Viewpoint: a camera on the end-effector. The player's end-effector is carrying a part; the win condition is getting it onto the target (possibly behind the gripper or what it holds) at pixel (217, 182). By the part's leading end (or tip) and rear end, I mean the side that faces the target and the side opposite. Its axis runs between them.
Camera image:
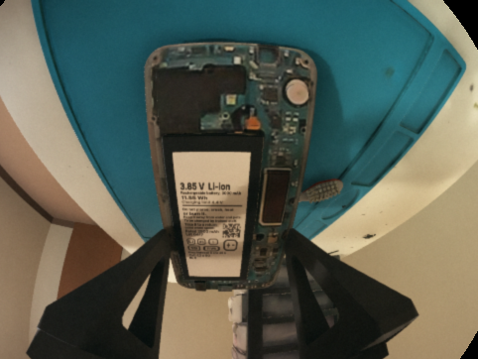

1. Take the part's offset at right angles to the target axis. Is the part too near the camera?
Yes

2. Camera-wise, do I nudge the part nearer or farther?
farther

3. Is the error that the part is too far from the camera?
No

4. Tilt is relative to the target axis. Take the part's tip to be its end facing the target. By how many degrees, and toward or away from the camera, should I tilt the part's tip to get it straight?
28 degrees, toward the camera.

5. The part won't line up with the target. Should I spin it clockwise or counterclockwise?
Spin it 6° clockwise.

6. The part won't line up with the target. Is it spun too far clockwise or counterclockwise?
It's spun 6° too far counterclockwise.

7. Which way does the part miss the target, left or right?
right

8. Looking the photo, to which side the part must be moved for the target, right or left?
Left

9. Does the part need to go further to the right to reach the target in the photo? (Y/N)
N
